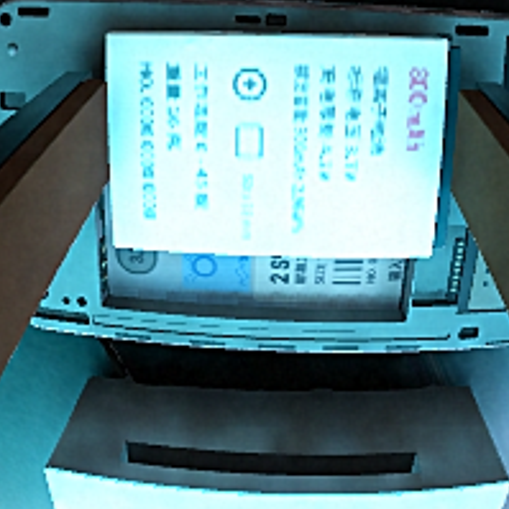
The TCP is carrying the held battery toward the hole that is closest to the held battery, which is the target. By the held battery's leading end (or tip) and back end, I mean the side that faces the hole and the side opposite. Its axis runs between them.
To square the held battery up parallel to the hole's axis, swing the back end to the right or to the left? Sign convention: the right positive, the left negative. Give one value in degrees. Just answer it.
+1

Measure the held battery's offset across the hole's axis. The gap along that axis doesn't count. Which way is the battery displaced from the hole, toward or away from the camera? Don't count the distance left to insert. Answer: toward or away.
away

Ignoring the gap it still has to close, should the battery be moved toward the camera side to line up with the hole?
Yes

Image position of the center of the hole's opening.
(270, 464)

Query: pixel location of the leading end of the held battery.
(277, 251)

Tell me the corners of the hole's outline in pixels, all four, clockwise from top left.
(125, 440), (416, 451), (421, 472), (118, 461)

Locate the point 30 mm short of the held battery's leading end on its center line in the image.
(282, 55)

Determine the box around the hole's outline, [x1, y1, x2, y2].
[118, 440, 421, 472]

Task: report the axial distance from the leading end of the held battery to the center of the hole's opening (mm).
39.2 mm

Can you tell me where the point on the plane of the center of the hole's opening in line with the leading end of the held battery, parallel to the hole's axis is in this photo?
(269, 436)

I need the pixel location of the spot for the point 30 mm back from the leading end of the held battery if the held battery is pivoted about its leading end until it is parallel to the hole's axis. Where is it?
(285, 56)
